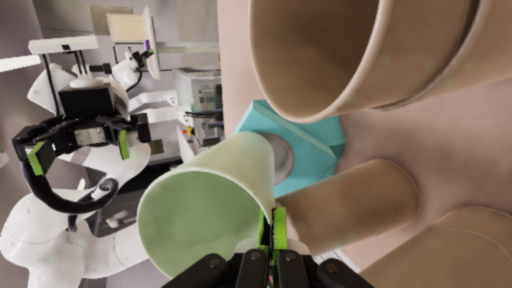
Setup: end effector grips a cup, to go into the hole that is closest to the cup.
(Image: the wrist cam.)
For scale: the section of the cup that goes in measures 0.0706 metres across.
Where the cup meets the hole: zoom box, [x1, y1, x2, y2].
[120, 28, 380, 288]
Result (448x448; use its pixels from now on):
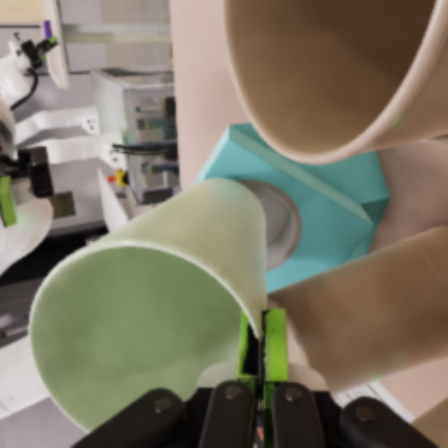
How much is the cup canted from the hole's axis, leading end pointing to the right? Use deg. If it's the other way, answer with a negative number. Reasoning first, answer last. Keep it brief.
Leading end at (220, 221)
50 mm back along its center line: (206, 246)
If it were straight, that would be at (217, 257)
The difference has a component of 11.4 px to the left
At about 1.62 px/mm, that's 11.4 / 1.62 = 7.0 mm
Its rear end leans asin(7.0 / 50) = 8° that way, so its leading end points to the right
Final answer: 8
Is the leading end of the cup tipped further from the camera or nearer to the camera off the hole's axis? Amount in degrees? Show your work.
Leading end at (220, 221)
50 mm back along its center line: (206, 246)
If it were straight, that would be at (217, 257)
The difference has a component of 10.0 px nearer to the camera
At about 1.41 px/mm, that's 10.0 / 1.41 = 7.1 mm
Its rear end leans asin(7.1 / 50) = 8° that way, so its leading end points further from the camera
Final answer: 8° further
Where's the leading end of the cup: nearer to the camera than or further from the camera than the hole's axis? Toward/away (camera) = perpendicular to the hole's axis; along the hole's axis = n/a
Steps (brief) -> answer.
Leading end at (220, 221), hole at (248, 230)
Gap along the axis ≈ 7.0 mm
Pushed straight in, it lands at (220, 217)
Its miss has a component of 12.3 px nearer to the camera
Scale that way ≈ 1.19 px/mm
Offset = 12.3 / 1.19 = 10.3 mm
Final answer: Nearer
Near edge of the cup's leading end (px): (220, 177)
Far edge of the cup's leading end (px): (219, 263)
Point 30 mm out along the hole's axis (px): (249, 249)
